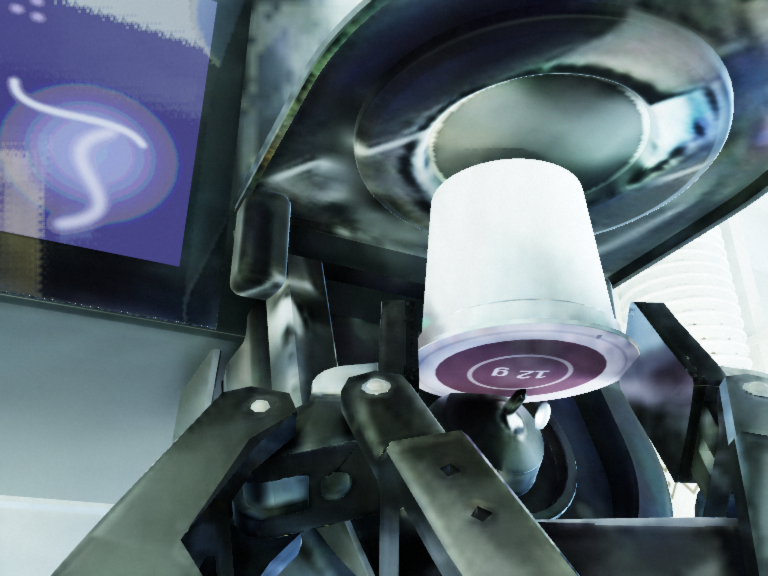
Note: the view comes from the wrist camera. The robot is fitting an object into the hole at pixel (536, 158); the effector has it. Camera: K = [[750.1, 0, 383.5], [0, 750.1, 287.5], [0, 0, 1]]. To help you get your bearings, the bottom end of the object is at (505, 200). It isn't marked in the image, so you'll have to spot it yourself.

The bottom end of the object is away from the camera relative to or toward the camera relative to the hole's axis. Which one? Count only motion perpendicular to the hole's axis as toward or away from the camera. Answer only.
away
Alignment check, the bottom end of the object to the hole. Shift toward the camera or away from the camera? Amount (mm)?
toward, 12 mm
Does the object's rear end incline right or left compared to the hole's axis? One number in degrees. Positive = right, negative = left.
0
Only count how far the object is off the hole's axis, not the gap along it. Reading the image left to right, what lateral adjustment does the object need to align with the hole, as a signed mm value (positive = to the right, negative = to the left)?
+8 mm
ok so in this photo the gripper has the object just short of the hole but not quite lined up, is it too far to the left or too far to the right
too far to the left
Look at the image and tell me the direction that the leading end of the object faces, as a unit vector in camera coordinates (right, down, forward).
[0.00, -0.90, 0.44]
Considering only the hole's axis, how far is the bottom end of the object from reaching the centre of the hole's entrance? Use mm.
3 mm
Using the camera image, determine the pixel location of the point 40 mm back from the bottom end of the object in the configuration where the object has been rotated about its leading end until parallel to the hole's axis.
(519, 351)
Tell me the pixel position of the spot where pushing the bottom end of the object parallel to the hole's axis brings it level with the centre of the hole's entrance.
(504, 191)
